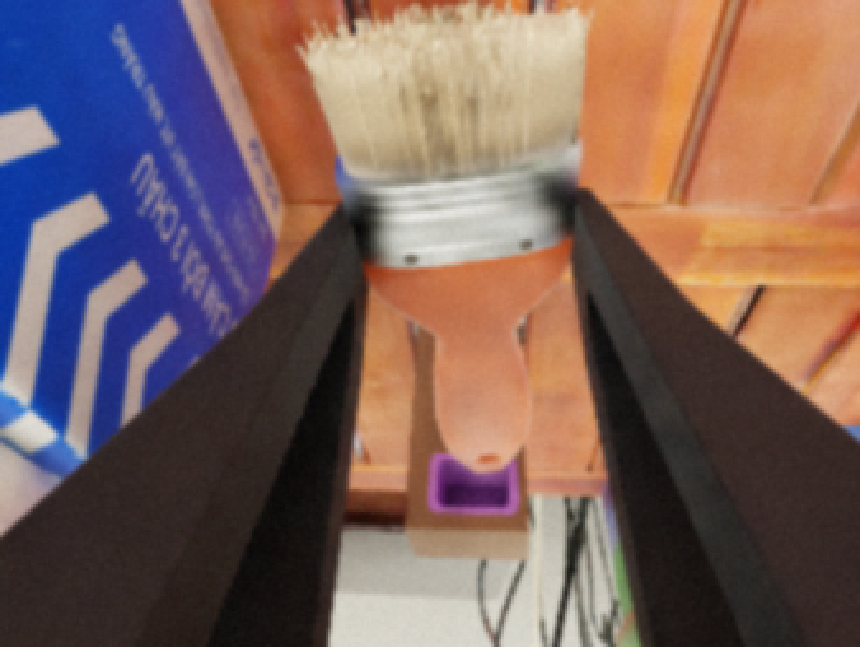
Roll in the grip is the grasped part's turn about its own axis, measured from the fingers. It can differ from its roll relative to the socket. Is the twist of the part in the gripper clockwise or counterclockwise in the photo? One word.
counterclockwise
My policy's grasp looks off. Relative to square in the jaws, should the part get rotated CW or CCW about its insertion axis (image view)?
CW
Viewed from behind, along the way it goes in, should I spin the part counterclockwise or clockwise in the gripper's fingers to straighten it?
clockwise
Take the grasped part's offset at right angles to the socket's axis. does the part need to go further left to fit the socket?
yes
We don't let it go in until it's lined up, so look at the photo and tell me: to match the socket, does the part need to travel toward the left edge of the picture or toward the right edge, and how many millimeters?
Toward the left edge, 5.2 mm
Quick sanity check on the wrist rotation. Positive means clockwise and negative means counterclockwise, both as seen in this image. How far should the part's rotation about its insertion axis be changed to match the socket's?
7°
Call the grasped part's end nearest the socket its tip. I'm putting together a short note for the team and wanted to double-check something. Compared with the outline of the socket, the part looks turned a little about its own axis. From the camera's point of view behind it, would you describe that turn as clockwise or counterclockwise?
Counterclockwise
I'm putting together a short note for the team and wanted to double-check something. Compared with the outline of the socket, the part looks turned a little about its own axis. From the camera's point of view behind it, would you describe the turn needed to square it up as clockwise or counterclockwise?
Clockwise
